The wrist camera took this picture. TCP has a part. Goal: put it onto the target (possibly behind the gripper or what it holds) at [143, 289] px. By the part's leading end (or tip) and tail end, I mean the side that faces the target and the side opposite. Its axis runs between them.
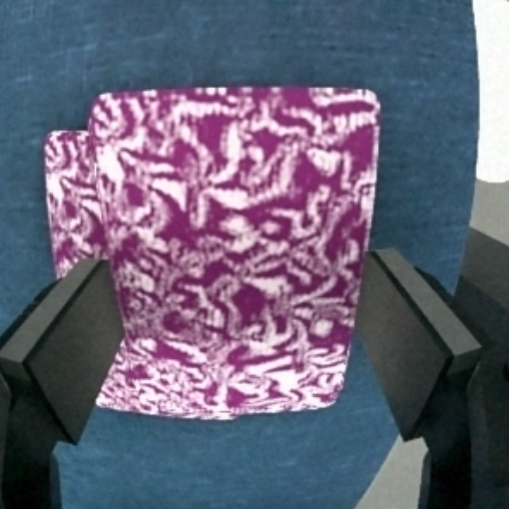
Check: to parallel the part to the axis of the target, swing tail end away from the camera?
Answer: No
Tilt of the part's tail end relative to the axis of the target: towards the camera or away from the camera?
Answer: Away
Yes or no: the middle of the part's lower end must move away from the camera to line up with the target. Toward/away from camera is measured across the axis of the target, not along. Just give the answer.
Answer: Yes
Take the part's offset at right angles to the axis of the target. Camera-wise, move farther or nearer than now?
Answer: Farther
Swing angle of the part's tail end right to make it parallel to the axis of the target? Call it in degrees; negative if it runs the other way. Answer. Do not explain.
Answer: -2
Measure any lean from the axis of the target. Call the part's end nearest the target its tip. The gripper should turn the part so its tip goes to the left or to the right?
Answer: So the tip goes to the right.
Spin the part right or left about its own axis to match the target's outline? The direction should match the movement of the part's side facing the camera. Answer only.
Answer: Right
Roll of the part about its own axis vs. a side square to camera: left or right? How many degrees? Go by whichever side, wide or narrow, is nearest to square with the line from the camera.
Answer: 0 deg
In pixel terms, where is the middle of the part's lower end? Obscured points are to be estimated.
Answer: (238, 289)
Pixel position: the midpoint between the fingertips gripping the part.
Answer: (238, 301)
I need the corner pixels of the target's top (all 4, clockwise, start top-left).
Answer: (44, 130), (255, 136), (237, 402), (76, 380)
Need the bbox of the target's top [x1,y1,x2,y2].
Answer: [44, 130, 255, 402]
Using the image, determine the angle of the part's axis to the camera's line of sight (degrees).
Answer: 34
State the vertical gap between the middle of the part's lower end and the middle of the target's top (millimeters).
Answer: 13
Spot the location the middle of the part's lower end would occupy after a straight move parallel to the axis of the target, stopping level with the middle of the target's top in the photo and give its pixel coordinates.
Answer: (238, 267)
